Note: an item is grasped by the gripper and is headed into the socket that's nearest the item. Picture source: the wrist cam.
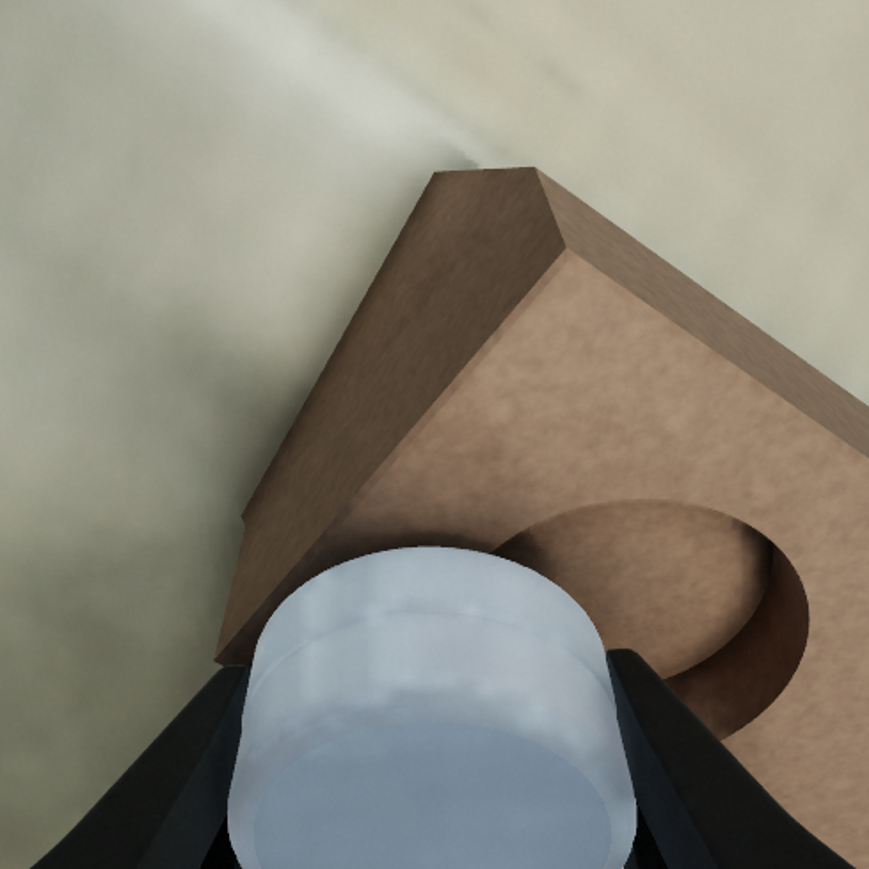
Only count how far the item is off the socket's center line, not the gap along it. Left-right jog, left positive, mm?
-23 mm
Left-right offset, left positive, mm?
23 mm
